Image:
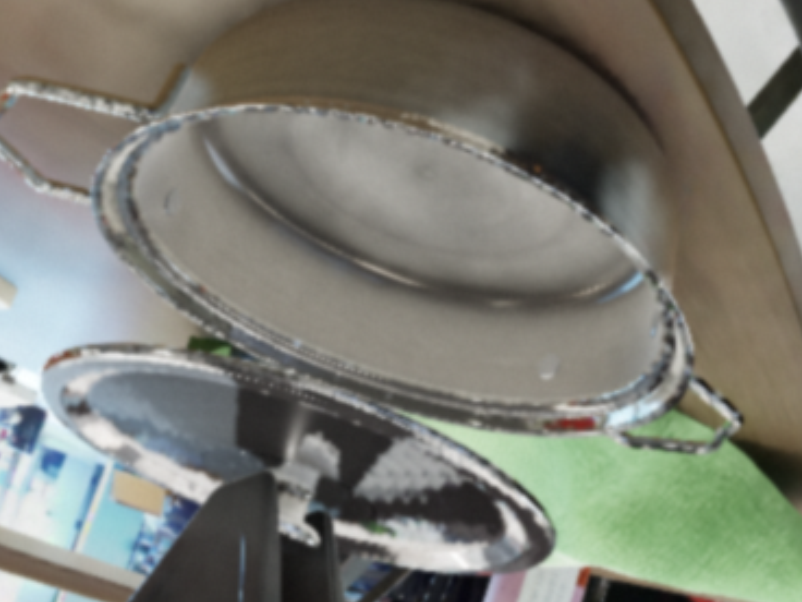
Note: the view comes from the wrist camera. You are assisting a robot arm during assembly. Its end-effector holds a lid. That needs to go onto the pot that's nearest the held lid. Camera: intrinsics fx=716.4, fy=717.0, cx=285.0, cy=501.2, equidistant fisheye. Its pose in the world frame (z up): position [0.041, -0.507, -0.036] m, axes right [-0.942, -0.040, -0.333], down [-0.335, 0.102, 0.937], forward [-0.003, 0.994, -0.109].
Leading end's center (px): [292, 474]
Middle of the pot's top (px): [379, 316]
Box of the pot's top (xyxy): [91, 106, 691, 437]
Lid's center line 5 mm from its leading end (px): [283, 499]
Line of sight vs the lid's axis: 75°
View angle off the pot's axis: 67°
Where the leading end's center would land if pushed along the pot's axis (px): [335, 351]
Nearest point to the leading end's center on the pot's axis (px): [328, 462]
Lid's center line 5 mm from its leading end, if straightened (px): [283, 499]
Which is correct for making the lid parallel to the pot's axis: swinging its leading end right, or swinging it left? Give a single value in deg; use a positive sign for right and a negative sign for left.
1
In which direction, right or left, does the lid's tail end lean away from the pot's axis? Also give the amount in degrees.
Right, 1°
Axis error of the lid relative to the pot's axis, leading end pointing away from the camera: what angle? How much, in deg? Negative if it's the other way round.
6
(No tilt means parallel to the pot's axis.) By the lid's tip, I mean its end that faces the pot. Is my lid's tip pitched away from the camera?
Yes.
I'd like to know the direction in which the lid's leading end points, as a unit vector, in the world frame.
[0.02, 0.11, -0.99]
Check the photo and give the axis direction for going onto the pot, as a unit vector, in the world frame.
[0.00, 0.00, -1.00]
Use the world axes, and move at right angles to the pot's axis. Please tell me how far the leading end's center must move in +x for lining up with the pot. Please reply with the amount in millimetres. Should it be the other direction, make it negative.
-4.6
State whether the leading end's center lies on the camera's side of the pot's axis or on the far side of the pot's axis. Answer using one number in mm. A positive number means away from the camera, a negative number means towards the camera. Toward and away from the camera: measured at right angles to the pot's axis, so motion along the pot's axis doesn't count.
23.7
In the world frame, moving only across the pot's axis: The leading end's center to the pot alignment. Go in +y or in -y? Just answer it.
-y
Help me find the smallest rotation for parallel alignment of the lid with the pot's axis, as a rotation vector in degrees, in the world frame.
[-6, 1, 0]
